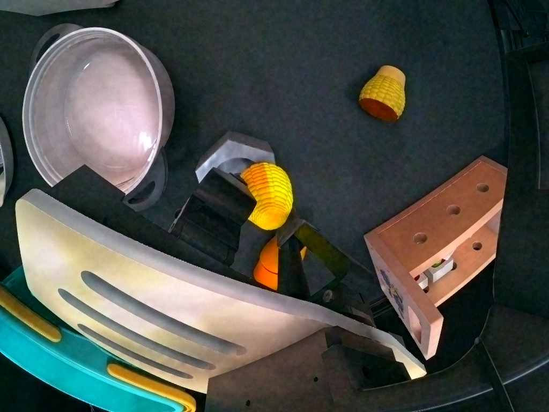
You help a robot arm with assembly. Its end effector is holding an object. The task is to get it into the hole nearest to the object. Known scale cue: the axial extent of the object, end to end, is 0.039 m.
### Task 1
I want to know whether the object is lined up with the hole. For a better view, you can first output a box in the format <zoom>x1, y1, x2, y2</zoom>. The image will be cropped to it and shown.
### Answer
<zoom>200, 90, 390, 280</zoom>
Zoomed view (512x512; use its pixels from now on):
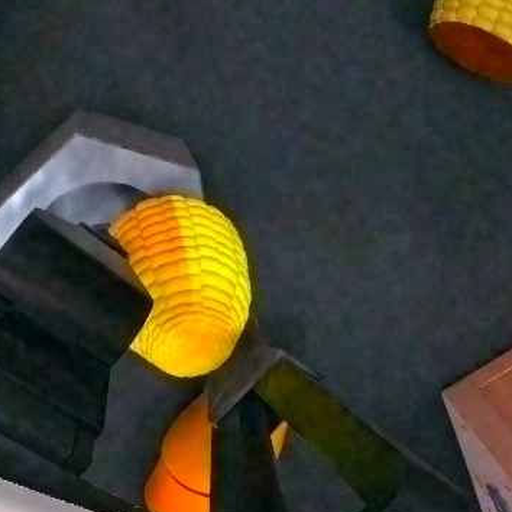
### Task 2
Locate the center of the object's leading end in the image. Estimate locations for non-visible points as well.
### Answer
[169, 253]
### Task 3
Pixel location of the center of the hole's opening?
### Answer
[105, 250]
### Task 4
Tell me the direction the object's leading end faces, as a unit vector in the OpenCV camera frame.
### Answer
[-0.18, -0.63, 0.75]
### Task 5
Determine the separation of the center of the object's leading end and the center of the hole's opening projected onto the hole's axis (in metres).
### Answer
0.003 m
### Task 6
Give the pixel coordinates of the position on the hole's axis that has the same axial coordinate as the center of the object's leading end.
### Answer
[105, 255]
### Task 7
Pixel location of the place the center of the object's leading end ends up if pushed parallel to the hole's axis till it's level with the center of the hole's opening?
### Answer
[168, 248]
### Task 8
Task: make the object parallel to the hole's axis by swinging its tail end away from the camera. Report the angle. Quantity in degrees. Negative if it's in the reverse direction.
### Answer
-11
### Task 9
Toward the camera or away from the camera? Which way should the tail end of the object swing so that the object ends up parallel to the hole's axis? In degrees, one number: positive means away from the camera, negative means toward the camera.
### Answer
-11
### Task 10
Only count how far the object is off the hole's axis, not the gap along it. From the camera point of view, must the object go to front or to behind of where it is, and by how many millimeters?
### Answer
To front, 2 mm
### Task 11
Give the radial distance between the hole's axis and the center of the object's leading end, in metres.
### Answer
0.017 m
